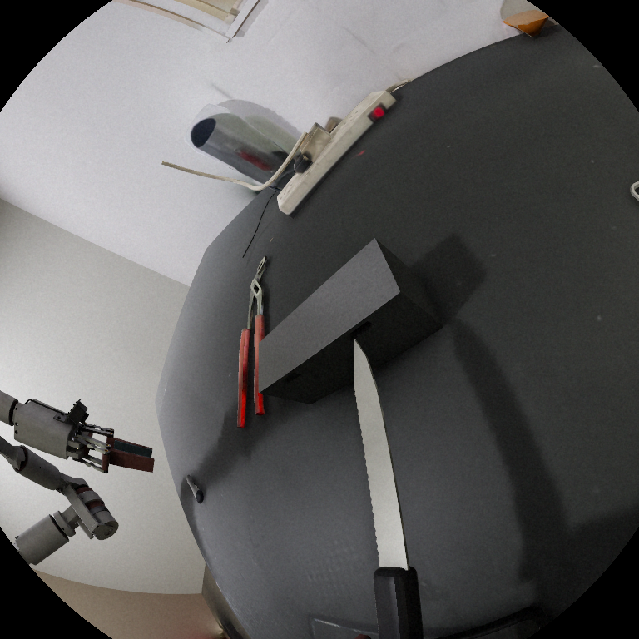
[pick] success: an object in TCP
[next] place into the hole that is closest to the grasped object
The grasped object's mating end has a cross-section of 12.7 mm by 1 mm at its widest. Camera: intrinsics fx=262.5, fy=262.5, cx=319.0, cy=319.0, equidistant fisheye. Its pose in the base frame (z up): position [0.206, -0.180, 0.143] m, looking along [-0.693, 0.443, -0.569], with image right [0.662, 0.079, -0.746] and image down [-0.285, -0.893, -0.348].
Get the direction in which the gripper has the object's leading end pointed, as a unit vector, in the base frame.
[-0.31, 0.95, -0.07]

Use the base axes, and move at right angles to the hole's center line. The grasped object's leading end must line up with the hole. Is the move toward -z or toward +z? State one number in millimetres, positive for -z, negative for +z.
+4.7

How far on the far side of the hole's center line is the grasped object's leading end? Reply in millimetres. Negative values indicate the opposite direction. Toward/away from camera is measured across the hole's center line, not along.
-3.7

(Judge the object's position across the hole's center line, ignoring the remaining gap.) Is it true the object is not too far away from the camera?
Yes

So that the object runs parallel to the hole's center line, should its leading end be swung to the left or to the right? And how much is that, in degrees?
Left, 1.5°

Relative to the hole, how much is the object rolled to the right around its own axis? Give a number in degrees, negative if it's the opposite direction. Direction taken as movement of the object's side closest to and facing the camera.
-14.9

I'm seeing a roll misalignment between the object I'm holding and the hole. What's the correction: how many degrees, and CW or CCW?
14.9° CW

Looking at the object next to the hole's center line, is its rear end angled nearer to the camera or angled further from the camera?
Nearer

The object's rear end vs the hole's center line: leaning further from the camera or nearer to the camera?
Nearer
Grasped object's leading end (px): (354, 338)
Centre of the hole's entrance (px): (358, 331)
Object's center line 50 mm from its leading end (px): (372, 432)
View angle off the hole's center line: 55.6°
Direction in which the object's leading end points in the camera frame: [-0.08, -0.74, 0.67]
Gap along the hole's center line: 6.2 mm
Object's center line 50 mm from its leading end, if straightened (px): (376, 433)
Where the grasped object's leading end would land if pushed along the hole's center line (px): (352, 329)
